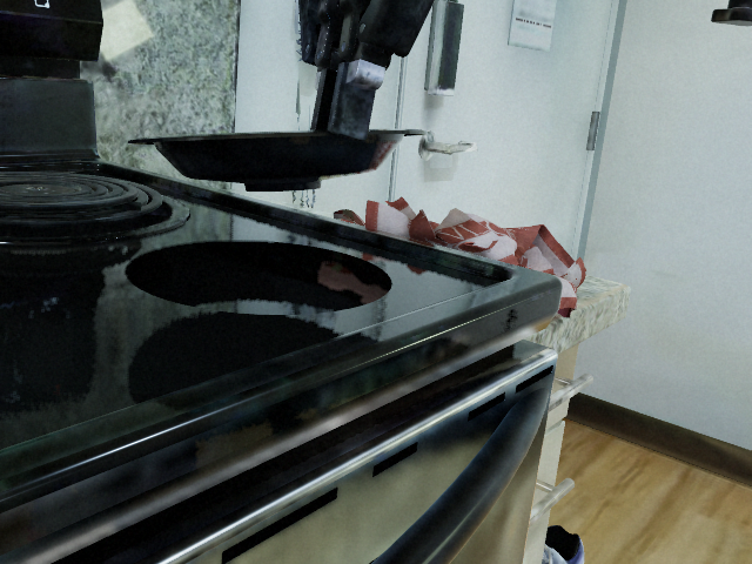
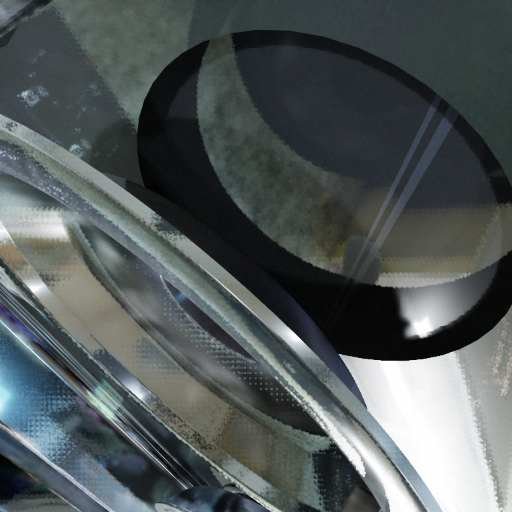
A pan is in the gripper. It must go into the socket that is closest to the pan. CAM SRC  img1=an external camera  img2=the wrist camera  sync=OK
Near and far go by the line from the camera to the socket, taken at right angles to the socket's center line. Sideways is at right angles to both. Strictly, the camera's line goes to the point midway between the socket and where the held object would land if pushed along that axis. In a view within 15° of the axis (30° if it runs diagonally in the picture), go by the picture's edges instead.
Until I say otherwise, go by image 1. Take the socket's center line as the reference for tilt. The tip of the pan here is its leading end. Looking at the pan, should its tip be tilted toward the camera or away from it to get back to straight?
away

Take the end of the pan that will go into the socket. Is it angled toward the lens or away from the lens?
Toward the lens

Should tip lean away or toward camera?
away

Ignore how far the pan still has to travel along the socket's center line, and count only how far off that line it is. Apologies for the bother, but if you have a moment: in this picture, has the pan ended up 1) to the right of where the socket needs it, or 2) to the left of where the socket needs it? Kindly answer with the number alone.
1

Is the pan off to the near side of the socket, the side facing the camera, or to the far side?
far

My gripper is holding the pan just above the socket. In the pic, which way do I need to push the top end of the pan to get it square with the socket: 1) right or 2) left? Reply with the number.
1

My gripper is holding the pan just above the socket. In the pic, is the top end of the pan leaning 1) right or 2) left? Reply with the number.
2
